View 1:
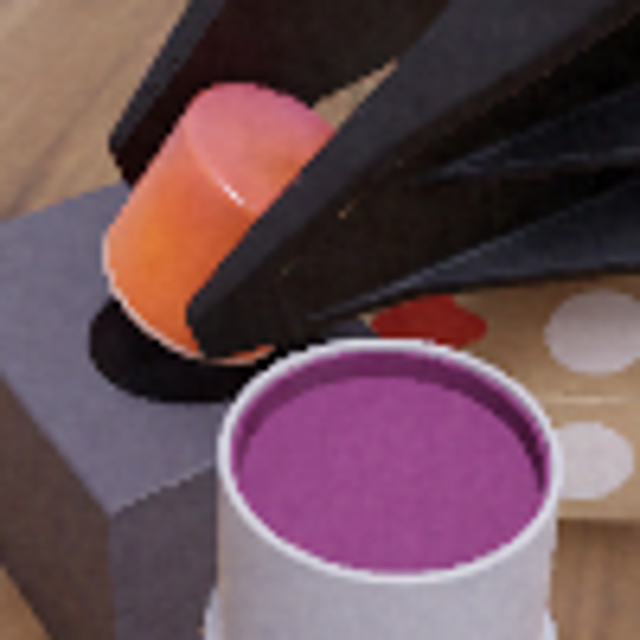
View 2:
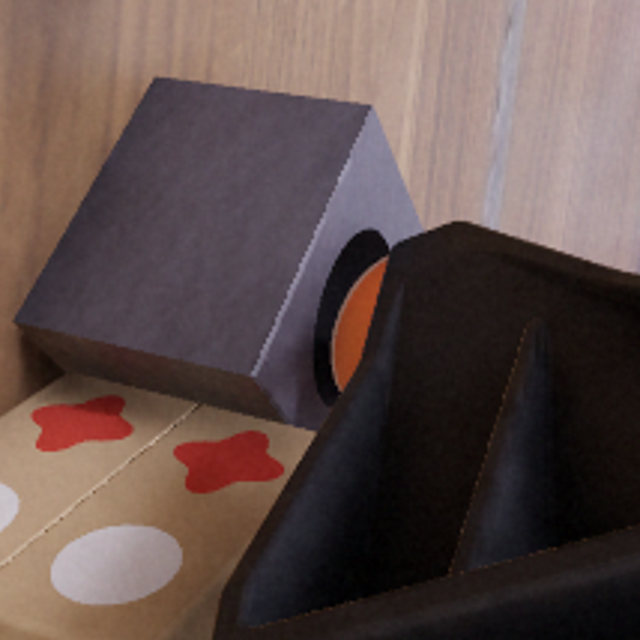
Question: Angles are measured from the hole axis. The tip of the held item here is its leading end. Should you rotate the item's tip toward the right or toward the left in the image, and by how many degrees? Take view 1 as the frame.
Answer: Toward the right, 27°

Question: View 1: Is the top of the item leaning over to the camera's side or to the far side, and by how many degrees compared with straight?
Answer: To the camera's side, 10 degrees.
